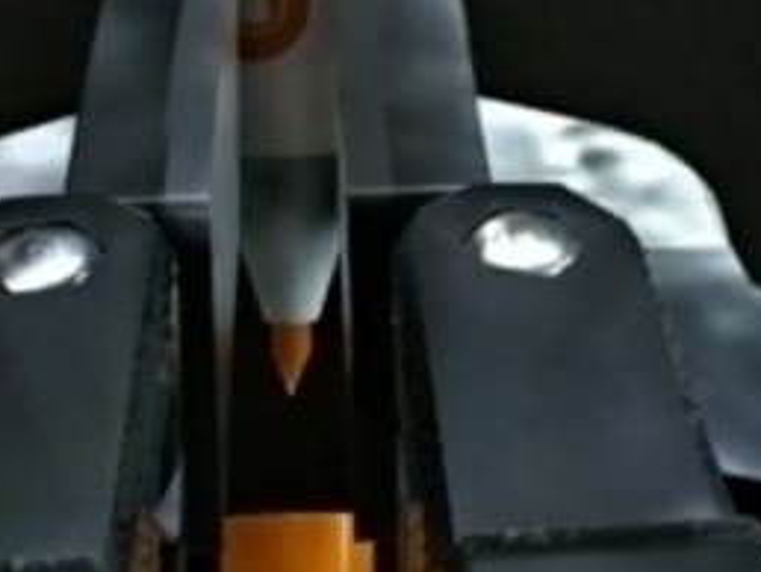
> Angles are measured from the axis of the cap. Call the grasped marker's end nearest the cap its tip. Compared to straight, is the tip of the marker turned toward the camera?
No
